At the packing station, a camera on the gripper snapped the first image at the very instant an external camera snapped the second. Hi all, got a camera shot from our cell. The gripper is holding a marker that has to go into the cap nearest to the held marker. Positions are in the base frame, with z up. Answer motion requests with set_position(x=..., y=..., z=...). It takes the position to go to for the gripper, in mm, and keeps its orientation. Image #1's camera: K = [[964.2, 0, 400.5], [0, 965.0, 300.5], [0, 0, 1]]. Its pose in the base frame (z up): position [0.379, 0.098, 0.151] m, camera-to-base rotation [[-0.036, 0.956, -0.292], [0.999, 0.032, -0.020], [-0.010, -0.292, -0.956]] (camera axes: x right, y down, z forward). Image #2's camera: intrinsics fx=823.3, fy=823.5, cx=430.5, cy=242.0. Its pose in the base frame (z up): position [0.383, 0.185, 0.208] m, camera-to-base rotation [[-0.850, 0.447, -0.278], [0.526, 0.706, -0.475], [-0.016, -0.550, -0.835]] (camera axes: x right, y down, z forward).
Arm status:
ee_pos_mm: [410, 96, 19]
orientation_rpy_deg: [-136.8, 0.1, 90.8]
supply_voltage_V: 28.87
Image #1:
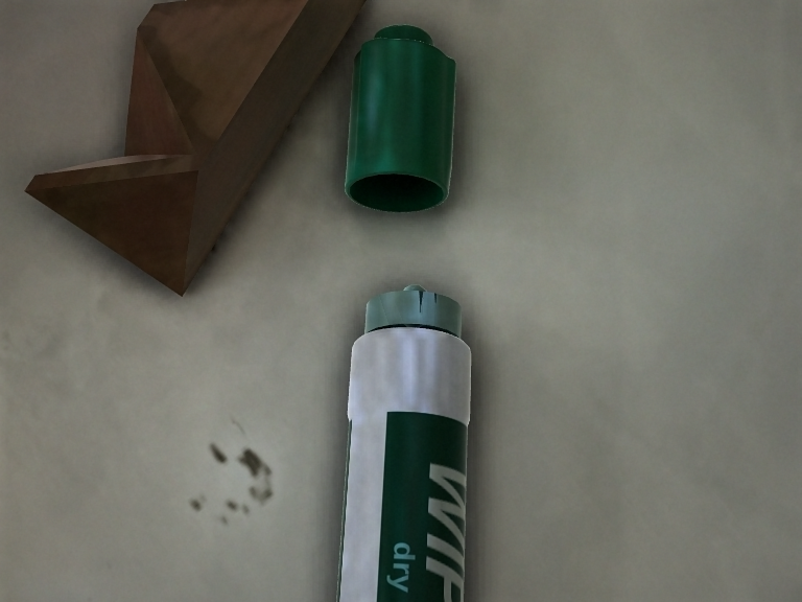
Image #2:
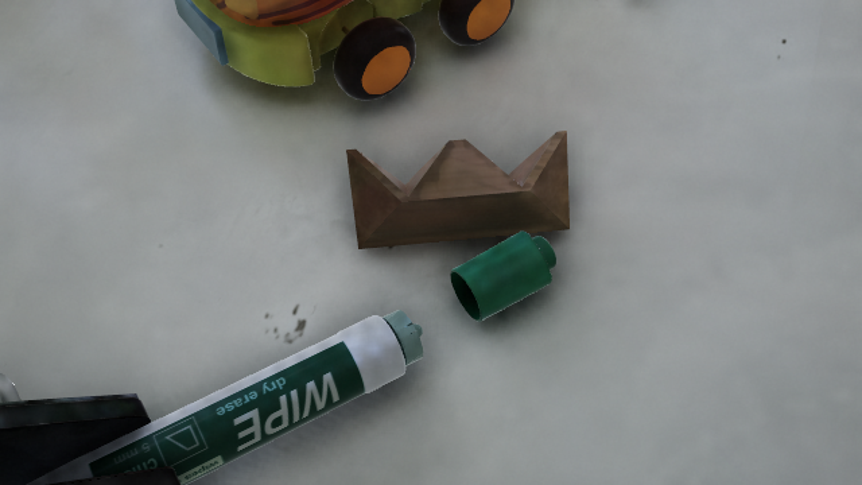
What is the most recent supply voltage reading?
28.87 V

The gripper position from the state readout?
[410, 96, 19]
